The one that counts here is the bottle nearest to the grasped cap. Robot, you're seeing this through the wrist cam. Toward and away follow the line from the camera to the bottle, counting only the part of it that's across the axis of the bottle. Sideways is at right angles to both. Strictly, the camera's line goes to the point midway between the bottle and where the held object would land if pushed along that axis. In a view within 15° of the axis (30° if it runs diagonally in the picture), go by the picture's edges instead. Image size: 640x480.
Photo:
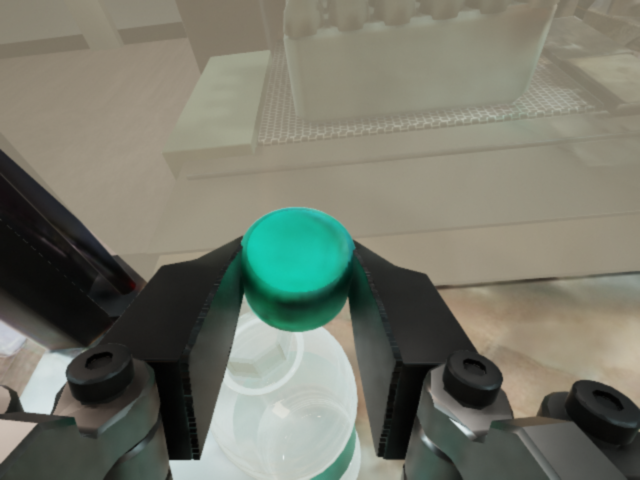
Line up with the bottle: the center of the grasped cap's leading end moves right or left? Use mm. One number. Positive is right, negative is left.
-18.8
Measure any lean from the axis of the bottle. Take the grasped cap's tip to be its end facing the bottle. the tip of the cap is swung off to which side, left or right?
left
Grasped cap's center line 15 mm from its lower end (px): [298, 253]
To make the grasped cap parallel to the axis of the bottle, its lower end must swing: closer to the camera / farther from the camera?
Closer
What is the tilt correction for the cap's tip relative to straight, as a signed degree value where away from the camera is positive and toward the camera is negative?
-9°
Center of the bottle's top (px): [247, 326]
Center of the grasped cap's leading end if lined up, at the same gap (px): [233, 299]
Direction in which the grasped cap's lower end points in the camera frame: [-0.07, 0.60, 0.79]
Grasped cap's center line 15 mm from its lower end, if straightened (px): [288, 249]
